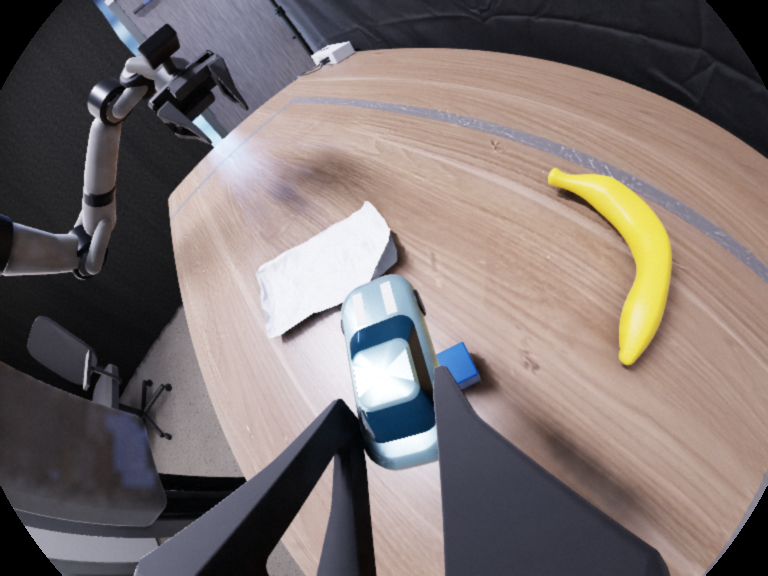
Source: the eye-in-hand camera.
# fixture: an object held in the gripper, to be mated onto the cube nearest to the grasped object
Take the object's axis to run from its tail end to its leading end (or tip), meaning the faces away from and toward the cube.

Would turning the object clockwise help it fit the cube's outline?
No.

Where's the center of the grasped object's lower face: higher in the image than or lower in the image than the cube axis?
lower

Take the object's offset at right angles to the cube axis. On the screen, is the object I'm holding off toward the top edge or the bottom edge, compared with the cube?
bottom

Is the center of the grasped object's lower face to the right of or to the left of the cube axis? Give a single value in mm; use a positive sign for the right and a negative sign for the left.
-8.2

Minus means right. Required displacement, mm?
-8.2 mm

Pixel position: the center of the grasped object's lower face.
(399, 370)

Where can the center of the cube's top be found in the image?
(453, 365)

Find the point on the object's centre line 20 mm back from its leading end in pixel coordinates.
(379, 354)

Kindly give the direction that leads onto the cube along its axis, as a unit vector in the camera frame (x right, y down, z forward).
[0.37, 0.45, 0.81]

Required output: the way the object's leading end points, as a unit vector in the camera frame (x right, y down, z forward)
[0.37, 0.49, 0.79]

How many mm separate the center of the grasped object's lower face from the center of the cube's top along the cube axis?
88.0 mm

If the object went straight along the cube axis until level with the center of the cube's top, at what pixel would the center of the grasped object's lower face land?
(443, 397)

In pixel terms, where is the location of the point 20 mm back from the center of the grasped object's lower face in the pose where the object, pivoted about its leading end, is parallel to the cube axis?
(379, 356)
